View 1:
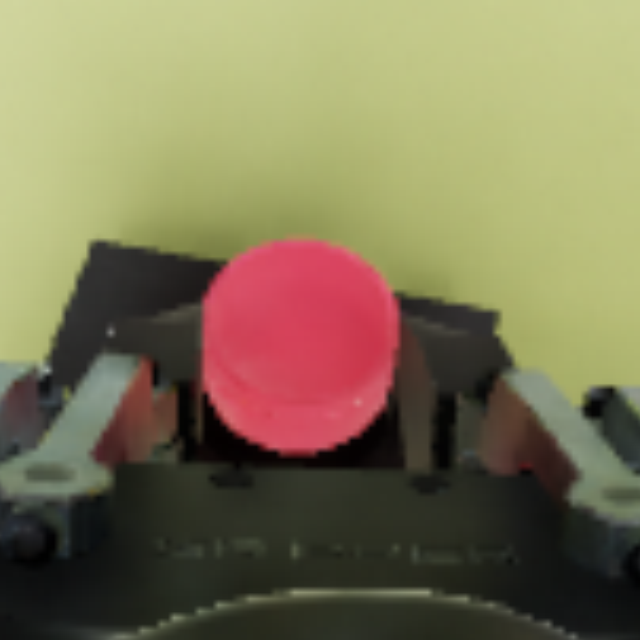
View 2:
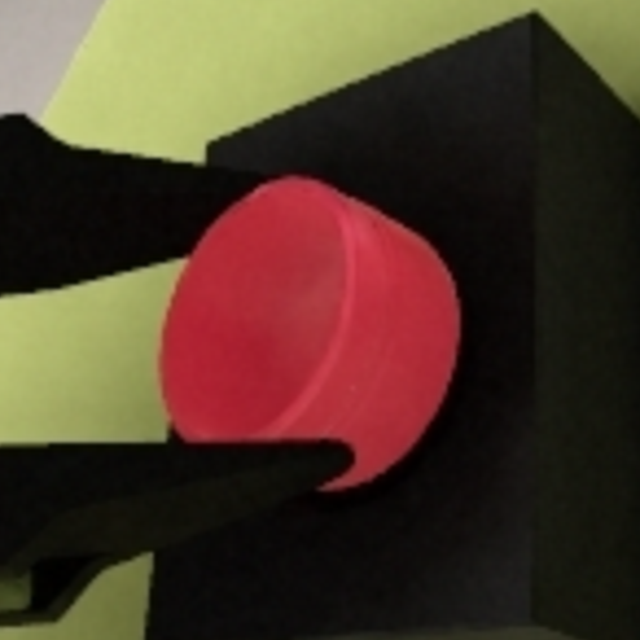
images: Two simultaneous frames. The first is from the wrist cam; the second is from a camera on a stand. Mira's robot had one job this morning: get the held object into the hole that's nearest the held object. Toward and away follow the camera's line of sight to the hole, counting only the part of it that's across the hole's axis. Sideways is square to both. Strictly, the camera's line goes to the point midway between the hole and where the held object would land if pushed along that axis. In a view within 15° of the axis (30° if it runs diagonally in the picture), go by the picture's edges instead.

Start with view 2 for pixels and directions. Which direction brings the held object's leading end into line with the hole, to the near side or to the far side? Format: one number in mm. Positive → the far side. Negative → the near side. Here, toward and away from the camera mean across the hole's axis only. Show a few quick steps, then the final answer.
View 2: leading end at [363, 361], hole at [349, 369]
View 1: leading end at [297, 374], hole at [292, 393]
Let g be the gap along the axis, d the offset away from view 2's camera, and s the offset downward in view 2
s ≈ -1.6 mm
In view 2 it looks -1.0 mm out along the axis: 0.7 g + 0.71 d + 0.01 s = -1.0
In view 1 it looks 3.3 mm out along the axis: 0.56 g - 0.6 d - 0.57 s = 3.3
Solving: g = 1.4 mm, d = -2.7 mm
So: +2.7
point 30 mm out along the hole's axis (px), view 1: [295, 284]
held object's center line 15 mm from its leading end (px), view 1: [300, 328]
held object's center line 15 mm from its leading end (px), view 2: [269, 320]
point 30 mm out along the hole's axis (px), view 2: [169, 271]
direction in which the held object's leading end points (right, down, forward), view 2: [0.70, 0.32, 0.64]
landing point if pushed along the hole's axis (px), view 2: [370, 365]
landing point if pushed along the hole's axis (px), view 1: [297, 378]

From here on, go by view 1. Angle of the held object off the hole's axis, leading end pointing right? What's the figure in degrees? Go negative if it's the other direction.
-1
